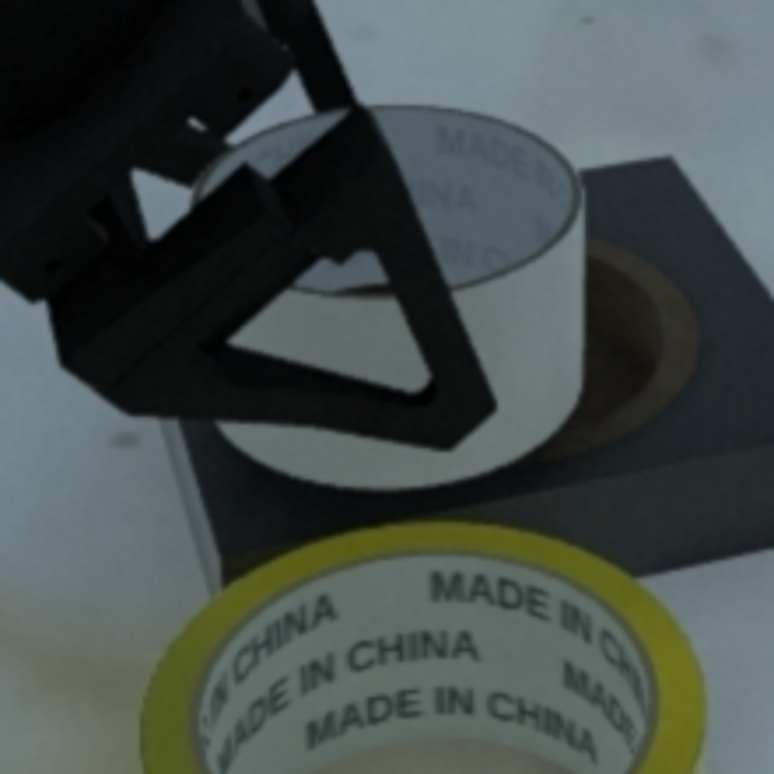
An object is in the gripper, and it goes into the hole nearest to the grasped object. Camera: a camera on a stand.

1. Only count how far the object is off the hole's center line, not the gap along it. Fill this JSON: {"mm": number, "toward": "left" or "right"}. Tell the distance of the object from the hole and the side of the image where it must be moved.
{"mm": 19.3, "toward": "right"}
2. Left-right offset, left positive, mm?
19.3 mm
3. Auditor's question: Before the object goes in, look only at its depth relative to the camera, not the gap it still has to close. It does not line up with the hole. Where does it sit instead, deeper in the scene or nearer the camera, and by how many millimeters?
Nearer the camera, 18.7 mm
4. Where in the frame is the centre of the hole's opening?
(482, 334)
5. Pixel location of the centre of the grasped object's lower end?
(396, 375)
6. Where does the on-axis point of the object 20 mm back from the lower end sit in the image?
(392, 298)
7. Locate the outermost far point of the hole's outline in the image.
(476, 238)
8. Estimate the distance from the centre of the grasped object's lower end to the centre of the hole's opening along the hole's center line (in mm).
3.0 mm
